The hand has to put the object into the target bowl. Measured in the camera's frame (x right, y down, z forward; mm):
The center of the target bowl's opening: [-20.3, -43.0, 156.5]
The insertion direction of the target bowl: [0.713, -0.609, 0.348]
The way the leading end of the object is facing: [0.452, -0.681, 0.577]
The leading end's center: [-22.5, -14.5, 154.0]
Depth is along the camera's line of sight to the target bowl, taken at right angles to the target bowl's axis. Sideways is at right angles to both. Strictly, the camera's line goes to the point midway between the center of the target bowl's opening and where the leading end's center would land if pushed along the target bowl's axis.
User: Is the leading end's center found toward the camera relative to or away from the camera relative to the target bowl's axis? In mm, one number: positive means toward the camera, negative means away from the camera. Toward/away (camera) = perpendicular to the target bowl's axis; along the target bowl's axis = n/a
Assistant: 0.2
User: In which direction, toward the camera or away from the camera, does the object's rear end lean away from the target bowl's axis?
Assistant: Toward
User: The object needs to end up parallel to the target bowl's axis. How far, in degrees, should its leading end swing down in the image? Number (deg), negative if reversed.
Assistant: 9
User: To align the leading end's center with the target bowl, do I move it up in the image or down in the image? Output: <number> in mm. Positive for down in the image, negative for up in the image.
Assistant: -20.7
